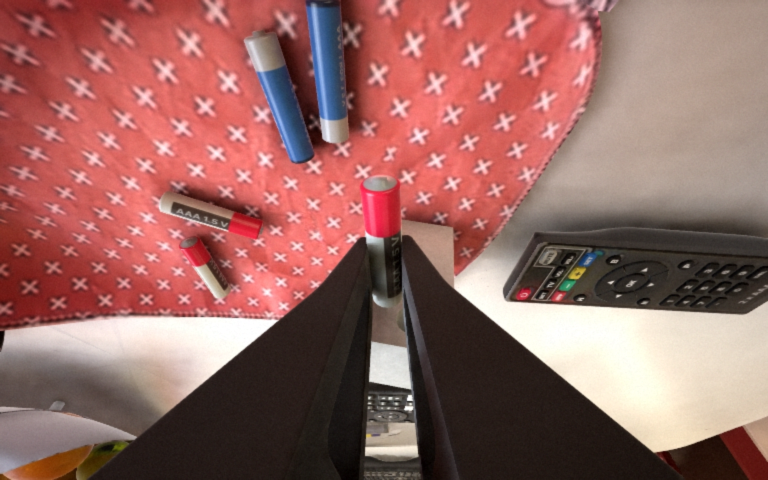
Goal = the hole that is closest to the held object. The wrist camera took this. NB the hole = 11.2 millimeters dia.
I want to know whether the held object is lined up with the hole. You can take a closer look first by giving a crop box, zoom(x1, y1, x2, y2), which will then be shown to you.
zoom(300, 220, 460, 380)
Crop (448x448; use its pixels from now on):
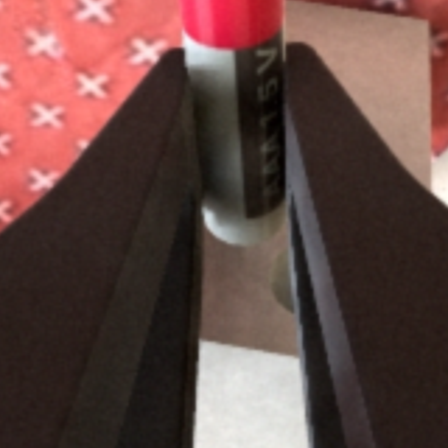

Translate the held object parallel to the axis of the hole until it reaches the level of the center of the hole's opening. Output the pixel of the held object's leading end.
[238, 269]

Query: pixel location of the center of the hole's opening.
[312, 280]

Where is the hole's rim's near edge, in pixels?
[305, 318]

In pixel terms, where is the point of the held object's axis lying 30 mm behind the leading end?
[232, 14]

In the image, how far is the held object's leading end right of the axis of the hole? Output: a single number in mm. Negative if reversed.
-9.6

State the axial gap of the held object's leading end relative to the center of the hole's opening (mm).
12.1 mm

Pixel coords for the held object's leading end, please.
[246, 214]

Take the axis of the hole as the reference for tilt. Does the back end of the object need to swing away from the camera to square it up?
No

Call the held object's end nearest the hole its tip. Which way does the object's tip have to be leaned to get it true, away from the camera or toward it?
Away

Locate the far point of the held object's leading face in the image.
[254, 183]

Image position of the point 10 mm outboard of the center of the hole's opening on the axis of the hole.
[323, 236]

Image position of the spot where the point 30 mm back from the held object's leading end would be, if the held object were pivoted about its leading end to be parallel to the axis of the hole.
[273, 31]

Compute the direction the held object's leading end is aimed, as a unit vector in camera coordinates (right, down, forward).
[0.05, 0.78, 0.63]

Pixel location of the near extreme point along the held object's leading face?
[237, 248]

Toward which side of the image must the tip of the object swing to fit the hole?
Left

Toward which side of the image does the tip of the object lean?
Right

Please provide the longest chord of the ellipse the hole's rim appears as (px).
87 px

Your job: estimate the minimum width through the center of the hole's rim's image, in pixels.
74 px
